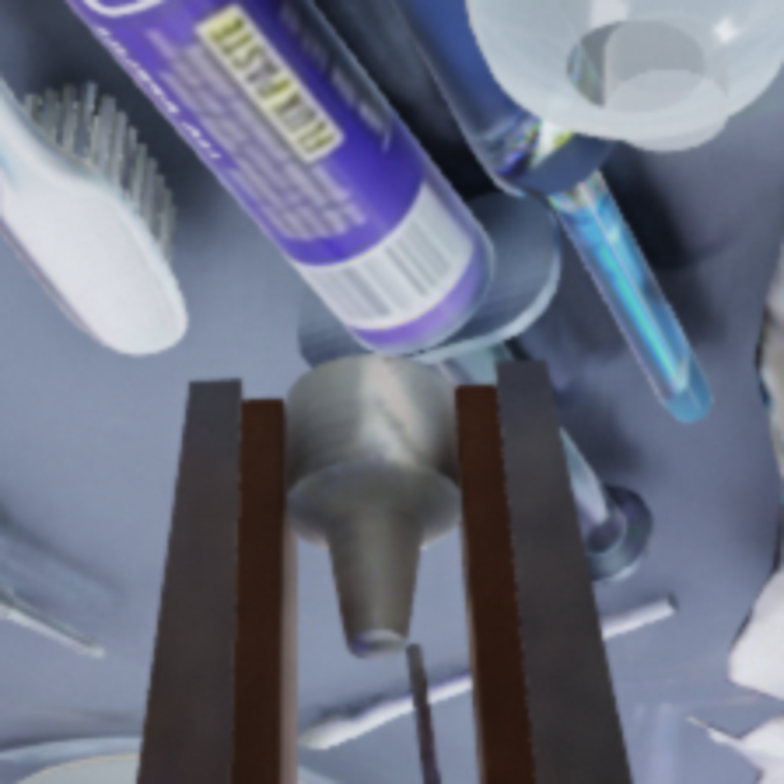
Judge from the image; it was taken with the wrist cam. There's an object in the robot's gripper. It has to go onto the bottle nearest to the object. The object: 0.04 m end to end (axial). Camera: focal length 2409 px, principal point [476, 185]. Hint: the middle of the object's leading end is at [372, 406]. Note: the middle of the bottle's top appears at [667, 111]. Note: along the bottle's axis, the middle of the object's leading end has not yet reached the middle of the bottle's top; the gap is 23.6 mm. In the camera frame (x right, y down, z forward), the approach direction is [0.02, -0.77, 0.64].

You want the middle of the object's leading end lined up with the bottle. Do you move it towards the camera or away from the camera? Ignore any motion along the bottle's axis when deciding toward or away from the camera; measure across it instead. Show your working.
Leading end at [372, 406], bottle at [667, 111]
Gap along the axis ≈ 23.6 mm
Pushed straight on, it lands at [385, 161]
Its miss has a component of 51.2 px away from the camera
Scale that way ≈ 8.36 px/mm
Offset = 51.2 / 8.36 = 6.1 mm
Final answer: towards
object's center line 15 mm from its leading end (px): [375, 583]
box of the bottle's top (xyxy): [605, 69, 729, 152]
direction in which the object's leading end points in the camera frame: [-0.04, -0.76, 0.64]
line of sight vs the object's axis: 55 deg
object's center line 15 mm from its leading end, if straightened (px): [363, 584]
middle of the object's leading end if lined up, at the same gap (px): [679, 358]
